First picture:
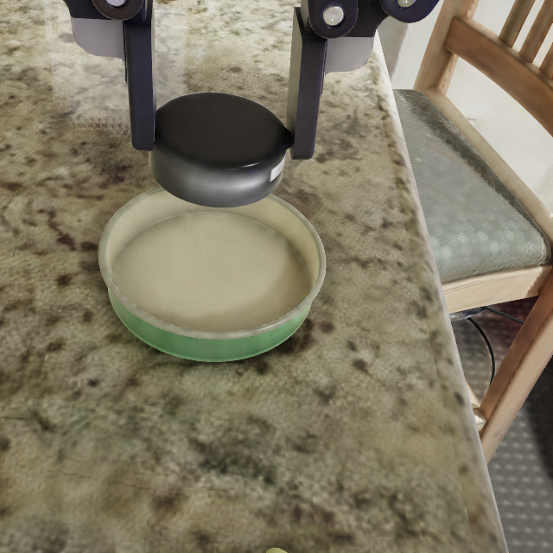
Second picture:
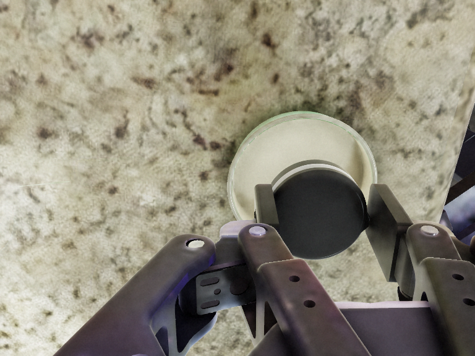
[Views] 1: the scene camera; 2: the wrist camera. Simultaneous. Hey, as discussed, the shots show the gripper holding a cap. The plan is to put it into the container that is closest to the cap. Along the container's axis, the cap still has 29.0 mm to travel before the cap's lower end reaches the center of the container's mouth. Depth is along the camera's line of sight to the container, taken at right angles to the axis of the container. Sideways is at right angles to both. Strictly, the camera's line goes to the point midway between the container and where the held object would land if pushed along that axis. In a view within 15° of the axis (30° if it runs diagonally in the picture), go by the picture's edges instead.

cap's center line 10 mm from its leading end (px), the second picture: [315, 214]
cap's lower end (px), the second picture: [311, 203]
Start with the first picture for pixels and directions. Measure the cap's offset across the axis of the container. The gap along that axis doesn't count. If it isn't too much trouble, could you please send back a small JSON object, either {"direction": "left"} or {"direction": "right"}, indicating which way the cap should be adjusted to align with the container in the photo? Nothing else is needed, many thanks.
{"direction": "right"}
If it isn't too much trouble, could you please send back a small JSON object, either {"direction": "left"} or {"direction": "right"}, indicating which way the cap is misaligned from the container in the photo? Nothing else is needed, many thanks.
{"direction": "left"}
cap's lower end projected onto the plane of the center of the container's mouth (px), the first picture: [211, 236]
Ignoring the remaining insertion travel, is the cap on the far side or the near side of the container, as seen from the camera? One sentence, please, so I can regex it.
It is on the far side.
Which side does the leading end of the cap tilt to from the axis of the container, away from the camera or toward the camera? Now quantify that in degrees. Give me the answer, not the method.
toward, 0.4°
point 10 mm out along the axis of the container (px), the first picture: [216, 225]
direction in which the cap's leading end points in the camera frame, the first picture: [-0.13, 0.70, 0.70]
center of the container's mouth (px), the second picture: [302, 187]
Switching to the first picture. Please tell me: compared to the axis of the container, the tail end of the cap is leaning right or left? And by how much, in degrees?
right, 0.6°
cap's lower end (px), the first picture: [216, 166]
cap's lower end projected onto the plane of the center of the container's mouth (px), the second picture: [300, 177]
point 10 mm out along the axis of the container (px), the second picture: [305, 196]
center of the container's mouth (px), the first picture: [214, 247]
